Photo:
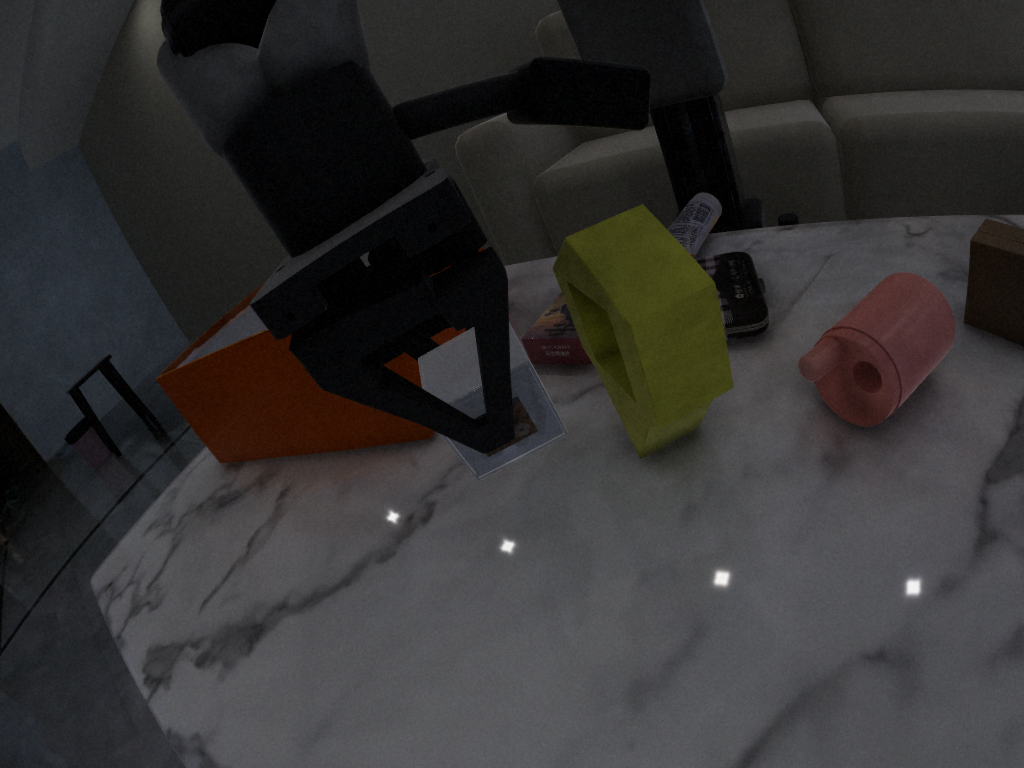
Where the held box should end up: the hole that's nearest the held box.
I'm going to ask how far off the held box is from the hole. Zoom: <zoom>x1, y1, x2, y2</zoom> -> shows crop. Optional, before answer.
<zoom>370, 160, 690, 480</zoom>
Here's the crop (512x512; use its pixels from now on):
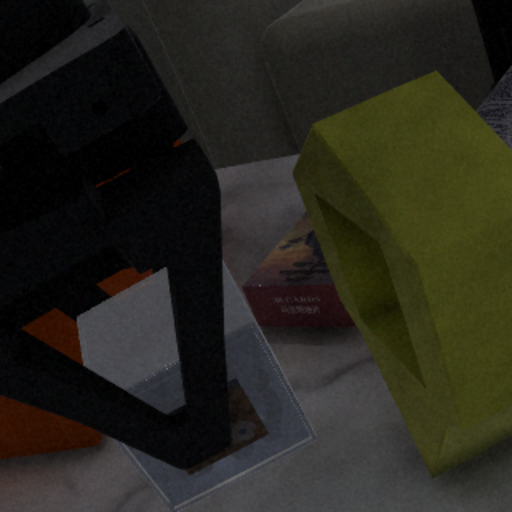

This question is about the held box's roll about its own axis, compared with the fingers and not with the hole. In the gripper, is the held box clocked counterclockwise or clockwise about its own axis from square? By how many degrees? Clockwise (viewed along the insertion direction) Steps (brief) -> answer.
Across its leading end, its midline runs from (231, 276) to (294, 392)
Square in the fingers, that would run from (230, 274) to (295, 395)
So it's rolled about 4° clockwise
So: 4° clockwise

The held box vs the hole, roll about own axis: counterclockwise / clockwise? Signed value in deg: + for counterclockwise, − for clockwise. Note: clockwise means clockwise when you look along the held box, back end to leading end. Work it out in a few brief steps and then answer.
Across its leading end, its midline runs from (231, 276) to (294, 392)
Matched to the hole, that would run from (229, 272) to (296, 397)
So it's rolled about 6° clockwise
So: -6

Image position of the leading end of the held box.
(265, 338)

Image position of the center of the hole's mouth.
(369, 286)

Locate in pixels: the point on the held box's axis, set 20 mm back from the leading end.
(198, 373)

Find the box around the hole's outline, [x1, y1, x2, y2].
[314, 192, 426, 389]

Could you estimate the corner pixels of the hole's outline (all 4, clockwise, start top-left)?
(314, 192), (379, 242), (426, 389), (360, 319)

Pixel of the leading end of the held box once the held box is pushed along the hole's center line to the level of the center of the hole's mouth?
(369, 286)
